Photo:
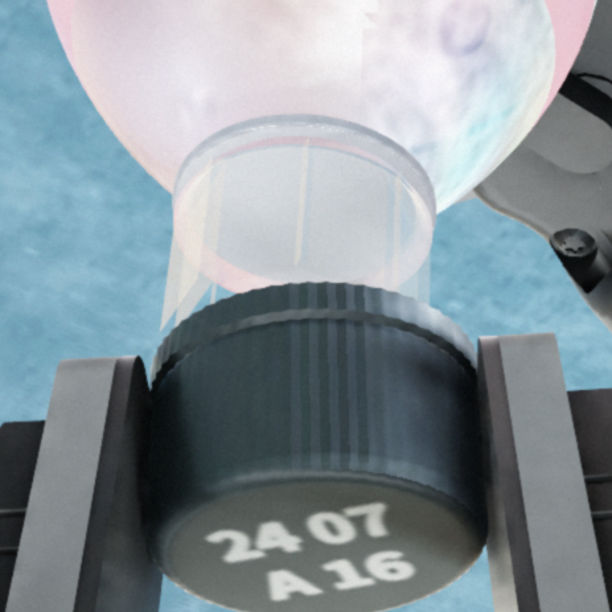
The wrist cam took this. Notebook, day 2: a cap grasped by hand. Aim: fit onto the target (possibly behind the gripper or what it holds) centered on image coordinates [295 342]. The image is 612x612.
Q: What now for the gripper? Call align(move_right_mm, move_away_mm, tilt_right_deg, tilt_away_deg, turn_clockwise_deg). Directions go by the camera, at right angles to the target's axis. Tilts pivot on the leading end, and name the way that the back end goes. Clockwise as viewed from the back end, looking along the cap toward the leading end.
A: align(-2.2, 0.4, -4, -1, 0)
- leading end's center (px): [316, 376]
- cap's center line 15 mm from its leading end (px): [319, 518]
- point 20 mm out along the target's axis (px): [283, 525]
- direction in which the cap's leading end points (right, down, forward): [-0.06, -0.82, 0.57]
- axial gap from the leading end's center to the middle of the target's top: 4.1 mm
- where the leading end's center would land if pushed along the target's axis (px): [318, 341]
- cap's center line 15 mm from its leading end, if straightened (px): [308, 516]
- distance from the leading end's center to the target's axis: 2.2 mm
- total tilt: 4°
